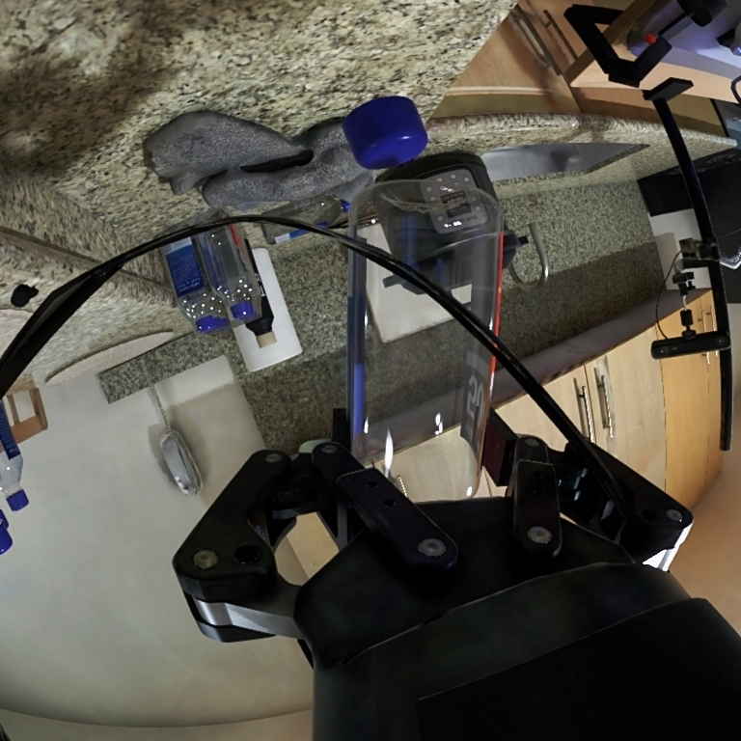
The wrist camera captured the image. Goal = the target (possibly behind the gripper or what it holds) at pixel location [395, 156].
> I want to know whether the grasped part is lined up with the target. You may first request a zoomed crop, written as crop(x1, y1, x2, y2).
crop(240, 30, 560, 350)
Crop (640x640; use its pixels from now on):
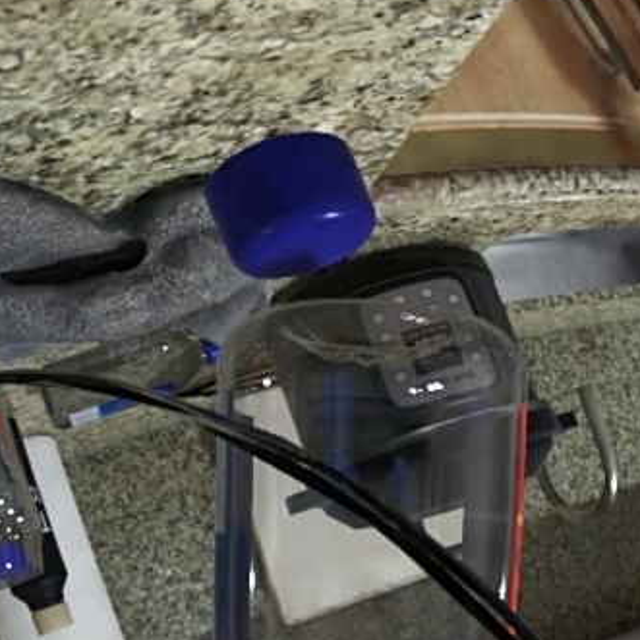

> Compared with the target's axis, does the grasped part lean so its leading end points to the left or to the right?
right

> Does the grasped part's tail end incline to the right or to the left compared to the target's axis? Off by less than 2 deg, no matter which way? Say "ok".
left

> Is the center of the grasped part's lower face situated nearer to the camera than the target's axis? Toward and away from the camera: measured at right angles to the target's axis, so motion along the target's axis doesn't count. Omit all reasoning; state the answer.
no
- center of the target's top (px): (310, 253)
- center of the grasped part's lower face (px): (369, 326)
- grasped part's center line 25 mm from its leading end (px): (367, 440)
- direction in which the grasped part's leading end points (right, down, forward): [0.02, -0.97, -0.24]
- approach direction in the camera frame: [-0.33, -0.93, -0.16]
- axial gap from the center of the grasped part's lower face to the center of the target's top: 15.2 mm
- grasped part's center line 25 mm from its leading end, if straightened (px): (409, 434)
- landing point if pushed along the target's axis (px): (345, 265)
